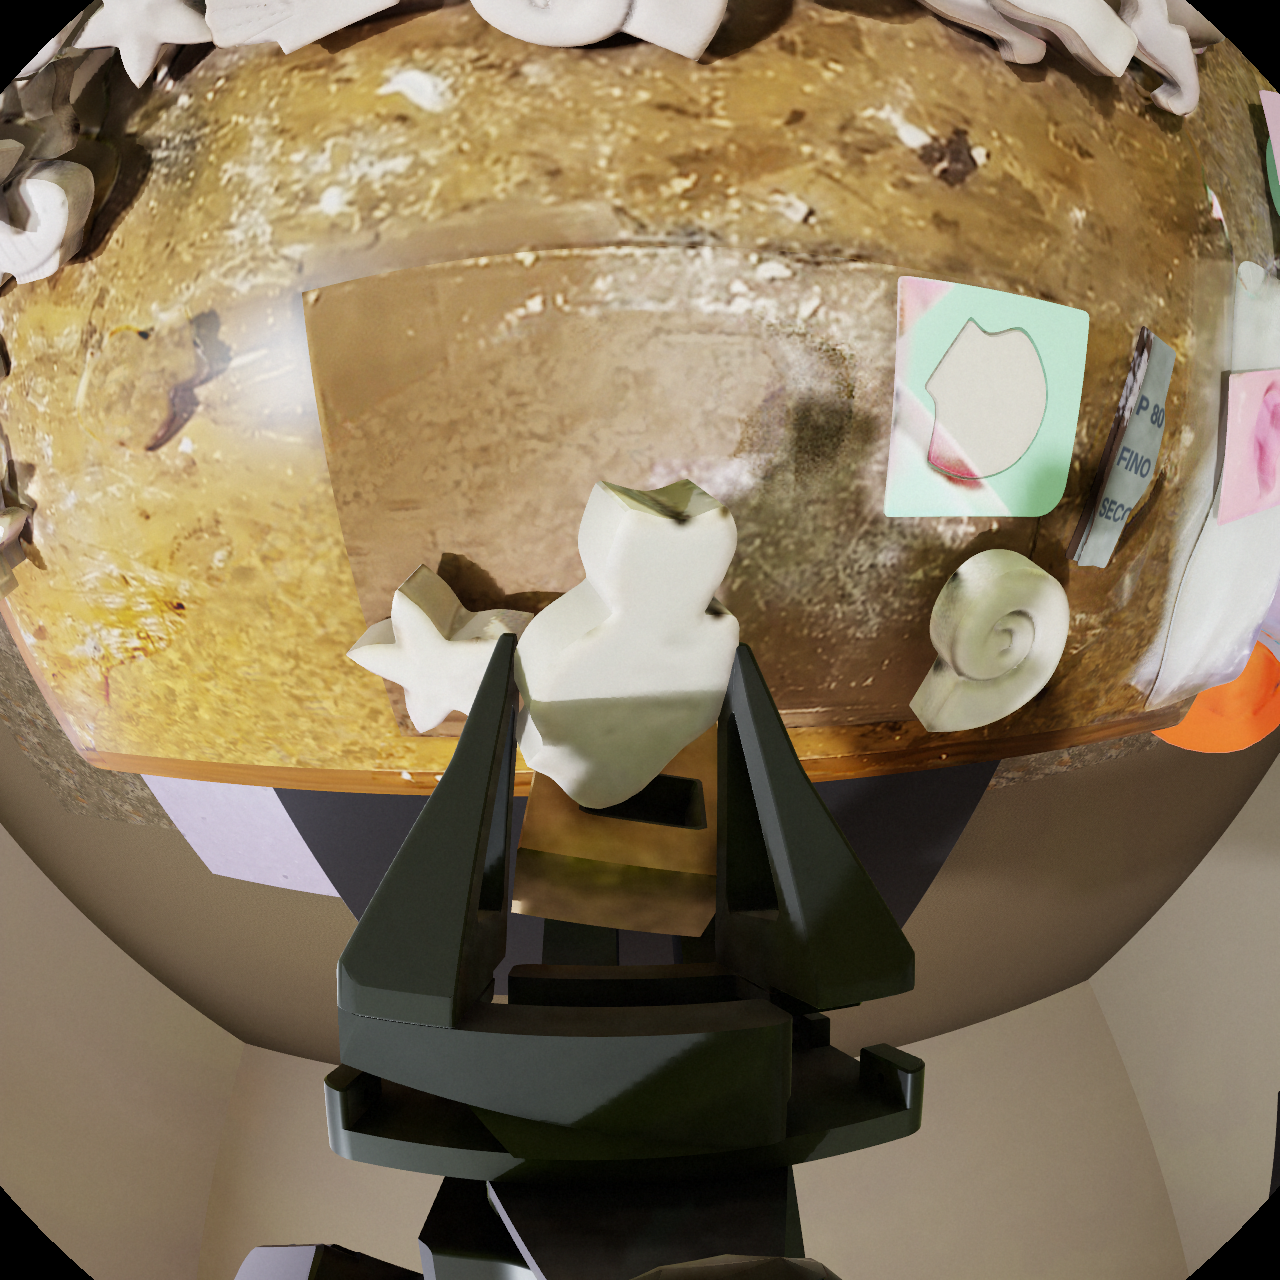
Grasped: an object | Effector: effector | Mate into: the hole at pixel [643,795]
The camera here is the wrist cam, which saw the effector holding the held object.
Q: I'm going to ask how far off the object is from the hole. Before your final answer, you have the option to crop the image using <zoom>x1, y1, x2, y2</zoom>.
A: <zoom>280, 450, 820, 990</zoom>
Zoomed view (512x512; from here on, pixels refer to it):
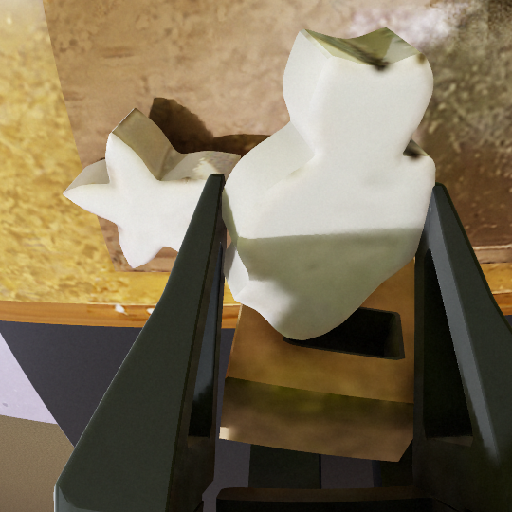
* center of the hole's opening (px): [344, 327]
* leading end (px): [297, 321]
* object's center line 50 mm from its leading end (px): [336, 173]
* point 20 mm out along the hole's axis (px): [360, 278]
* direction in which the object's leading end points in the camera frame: [-0.22, 0.81, 0.55]
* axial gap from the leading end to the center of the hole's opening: 4.0 mm
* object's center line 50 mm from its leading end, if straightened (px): [334, 170]
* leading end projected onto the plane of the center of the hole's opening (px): [295, 330]

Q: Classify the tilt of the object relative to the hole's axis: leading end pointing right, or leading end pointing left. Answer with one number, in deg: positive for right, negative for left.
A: -0.8

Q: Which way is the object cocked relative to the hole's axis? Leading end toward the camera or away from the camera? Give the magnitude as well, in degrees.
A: away, 1.4 degrees

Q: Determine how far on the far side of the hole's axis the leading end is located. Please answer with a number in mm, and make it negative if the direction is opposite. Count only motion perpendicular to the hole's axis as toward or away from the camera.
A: -6.2

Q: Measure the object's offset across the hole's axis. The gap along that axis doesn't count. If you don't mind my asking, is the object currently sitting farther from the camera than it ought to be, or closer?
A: closer

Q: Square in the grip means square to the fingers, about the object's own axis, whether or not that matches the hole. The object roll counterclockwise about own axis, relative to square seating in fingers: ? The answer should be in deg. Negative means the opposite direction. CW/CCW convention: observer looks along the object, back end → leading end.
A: 19.5

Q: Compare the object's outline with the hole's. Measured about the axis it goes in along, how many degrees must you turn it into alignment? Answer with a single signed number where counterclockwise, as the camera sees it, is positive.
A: -24.6 degrees

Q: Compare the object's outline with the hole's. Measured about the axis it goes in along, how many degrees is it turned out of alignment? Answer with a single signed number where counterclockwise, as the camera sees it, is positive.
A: +24.6 degrees
